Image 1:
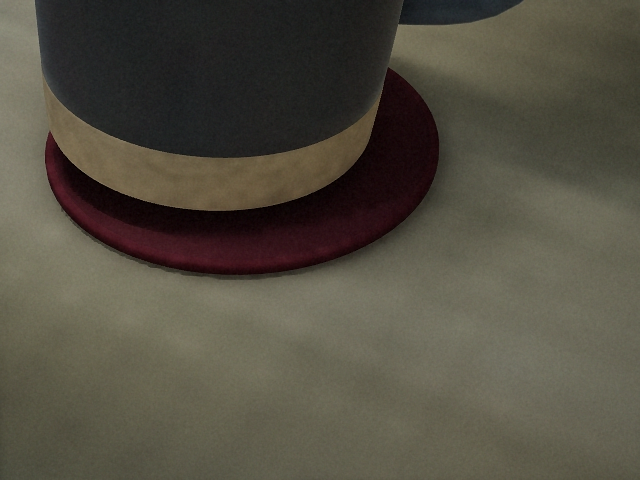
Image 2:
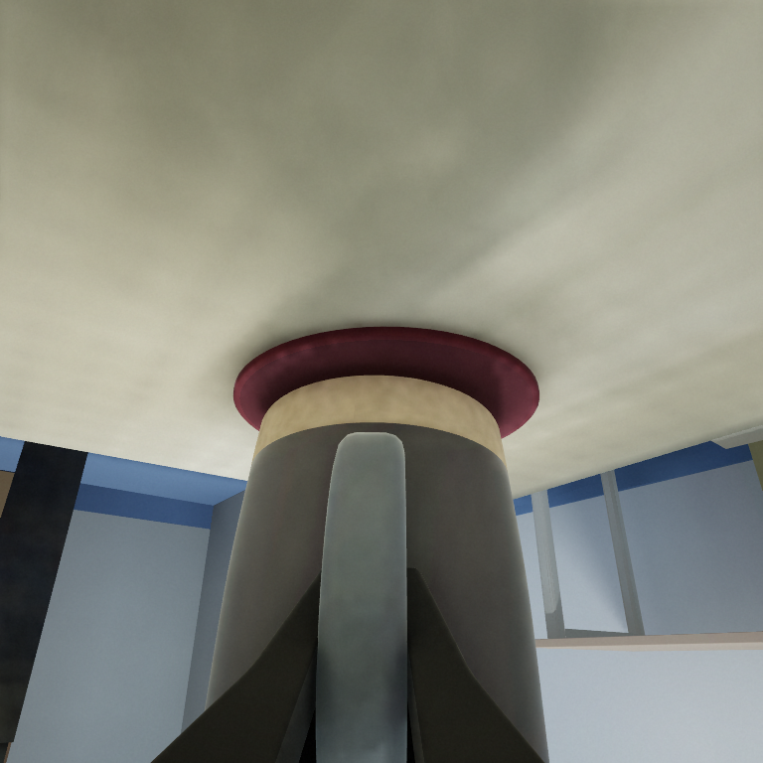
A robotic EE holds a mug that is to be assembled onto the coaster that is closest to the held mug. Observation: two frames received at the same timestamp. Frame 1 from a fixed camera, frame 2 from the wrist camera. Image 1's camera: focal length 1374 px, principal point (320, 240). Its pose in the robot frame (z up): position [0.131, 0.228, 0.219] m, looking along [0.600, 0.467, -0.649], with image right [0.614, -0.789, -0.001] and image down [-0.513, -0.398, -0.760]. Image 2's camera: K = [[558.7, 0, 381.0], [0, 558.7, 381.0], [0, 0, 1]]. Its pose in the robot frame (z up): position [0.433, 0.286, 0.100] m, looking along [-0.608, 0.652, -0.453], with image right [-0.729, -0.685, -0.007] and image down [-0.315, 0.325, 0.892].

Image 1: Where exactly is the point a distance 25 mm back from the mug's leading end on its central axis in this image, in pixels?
(216, 19)
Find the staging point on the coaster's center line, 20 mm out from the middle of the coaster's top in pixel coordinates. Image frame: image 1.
(240, 62)
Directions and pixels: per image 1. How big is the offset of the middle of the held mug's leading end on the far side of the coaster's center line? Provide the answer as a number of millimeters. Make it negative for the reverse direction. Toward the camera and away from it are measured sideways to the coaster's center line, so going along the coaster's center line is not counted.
+2
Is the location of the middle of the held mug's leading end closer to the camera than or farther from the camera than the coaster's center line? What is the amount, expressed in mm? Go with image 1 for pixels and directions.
farther, 2 mm
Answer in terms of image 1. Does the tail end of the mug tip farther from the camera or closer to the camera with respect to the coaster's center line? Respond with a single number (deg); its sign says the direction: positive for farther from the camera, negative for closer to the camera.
+0.7
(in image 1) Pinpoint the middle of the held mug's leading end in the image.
(211, 113)
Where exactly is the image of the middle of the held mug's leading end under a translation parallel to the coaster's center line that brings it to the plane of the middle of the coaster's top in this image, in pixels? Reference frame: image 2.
(380, 421)
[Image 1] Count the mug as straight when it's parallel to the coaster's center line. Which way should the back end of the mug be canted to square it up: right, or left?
It should be canted left.
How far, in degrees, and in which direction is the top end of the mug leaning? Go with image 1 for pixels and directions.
5.5° to the right
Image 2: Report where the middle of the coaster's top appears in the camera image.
(386, 412)
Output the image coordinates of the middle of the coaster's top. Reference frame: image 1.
(244, 135)
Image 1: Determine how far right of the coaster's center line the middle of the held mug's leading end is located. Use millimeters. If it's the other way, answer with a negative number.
-7
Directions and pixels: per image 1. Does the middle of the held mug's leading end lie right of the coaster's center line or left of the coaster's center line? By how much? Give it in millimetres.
left, 7 mm
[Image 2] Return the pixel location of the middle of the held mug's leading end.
(380, 437)
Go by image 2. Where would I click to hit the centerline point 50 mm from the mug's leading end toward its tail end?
(377, 606)
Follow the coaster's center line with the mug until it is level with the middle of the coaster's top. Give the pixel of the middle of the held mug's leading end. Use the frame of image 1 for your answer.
(212, 132)
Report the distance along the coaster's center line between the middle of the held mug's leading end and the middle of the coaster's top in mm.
5 mm
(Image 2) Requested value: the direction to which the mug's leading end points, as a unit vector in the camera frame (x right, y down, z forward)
[0.02, -0.84, 0.54]
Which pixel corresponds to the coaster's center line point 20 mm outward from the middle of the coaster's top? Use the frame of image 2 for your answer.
(385, 475)
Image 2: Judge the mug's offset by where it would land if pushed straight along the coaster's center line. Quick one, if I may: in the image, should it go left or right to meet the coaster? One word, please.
right
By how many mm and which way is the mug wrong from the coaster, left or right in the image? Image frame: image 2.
2 mm left
